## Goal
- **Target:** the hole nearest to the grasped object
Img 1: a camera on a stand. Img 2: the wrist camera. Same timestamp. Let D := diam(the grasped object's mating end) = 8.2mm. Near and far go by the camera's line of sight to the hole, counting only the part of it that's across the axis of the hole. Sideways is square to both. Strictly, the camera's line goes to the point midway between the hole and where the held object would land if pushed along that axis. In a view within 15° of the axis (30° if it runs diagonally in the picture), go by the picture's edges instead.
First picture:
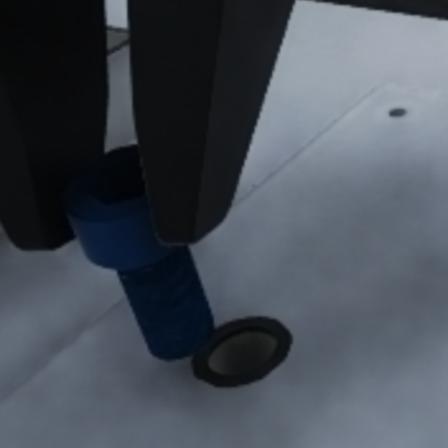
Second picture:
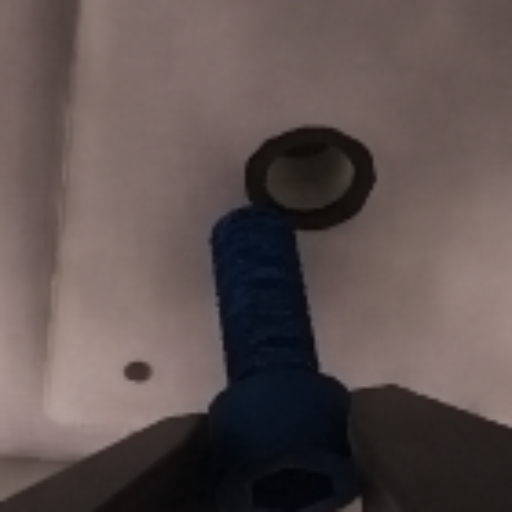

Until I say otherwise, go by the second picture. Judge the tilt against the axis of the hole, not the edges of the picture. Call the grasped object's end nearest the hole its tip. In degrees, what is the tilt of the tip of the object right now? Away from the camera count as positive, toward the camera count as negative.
-11°
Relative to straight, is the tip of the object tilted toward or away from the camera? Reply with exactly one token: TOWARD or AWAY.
TOWARD
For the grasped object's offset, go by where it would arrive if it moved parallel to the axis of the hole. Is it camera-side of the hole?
No.
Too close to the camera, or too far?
Too far.
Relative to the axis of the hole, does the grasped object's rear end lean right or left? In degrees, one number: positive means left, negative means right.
-2
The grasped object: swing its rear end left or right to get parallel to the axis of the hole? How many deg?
2° left
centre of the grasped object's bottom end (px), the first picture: (182, 335)
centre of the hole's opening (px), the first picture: (242, 350)
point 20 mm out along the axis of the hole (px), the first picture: (215, 226)
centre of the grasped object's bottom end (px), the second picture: (251, 234)
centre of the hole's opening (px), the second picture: (310, 180)
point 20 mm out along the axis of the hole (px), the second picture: (334, 319)
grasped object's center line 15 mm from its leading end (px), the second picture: (271, 360)
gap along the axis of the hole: 4 mm
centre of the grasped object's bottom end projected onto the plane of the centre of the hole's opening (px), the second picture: (249, 207)
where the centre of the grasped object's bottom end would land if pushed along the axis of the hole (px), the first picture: (188, 361)
